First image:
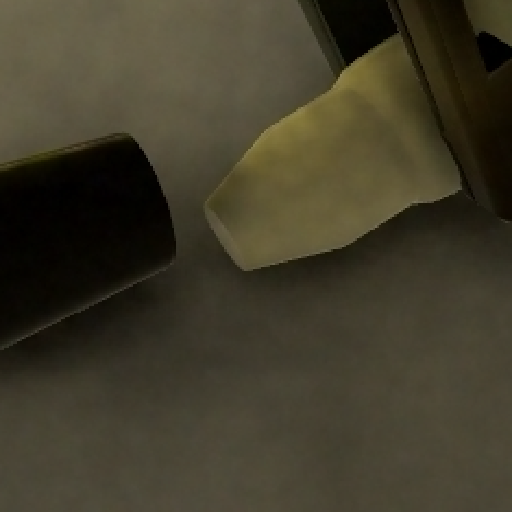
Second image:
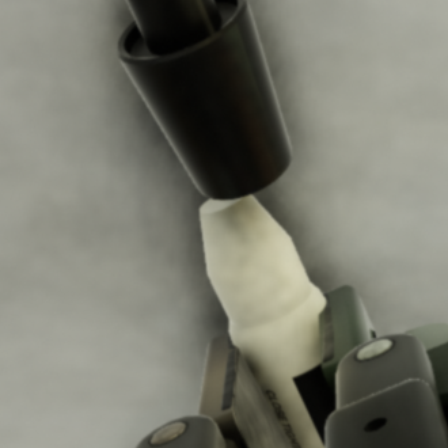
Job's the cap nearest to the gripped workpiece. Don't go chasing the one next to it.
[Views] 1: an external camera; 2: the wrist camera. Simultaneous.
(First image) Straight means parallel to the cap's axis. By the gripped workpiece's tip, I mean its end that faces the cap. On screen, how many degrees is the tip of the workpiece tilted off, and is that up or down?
11°, down

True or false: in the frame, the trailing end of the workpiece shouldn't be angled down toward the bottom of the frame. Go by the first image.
False

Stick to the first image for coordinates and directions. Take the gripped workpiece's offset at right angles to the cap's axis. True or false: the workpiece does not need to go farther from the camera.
False

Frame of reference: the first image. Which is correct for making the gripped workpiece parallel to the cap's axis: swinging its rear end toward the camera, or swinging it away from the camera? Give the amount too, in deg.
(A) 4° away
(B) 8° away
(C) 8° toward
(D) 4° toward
B

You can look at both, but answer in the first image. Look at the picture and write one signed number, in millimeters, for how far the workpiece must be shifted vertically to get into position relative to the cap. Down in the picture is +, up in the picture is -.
-6.6 mm

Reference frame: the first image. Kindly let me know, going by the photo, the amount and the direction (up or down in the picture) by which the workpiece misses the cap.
Down, 6.6 mm
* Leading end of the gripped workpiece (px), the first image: (224, 237)
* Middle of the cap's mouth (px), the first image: (142, 199)
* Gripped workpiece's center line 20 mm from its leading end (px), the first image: (383, 138)
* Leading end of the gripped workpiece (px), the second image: (223, 200)
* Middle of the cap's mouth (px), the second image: (243, 166)
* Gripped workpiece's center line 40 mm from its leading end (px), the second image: (318, 405)
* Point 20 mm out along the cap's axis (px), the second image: (289, 269)
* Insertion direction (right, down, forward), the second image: [-0.31, -0.67, -0.67]
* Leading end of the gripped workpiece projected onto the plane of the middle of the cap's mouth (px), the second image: (207, 166)
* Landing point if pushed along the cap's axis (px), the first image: (169, 259)

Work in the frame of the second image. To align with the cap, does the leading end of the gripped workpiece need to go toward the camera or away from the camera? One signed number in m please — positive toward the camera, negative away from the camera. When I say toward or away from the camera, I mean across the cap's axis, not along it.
0.0047

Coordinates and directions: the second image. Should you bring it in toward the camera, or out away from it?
In toward the camera

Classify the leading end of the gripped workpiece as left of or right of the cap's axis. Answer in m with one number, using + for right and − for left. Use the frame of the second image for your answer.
-0.0049
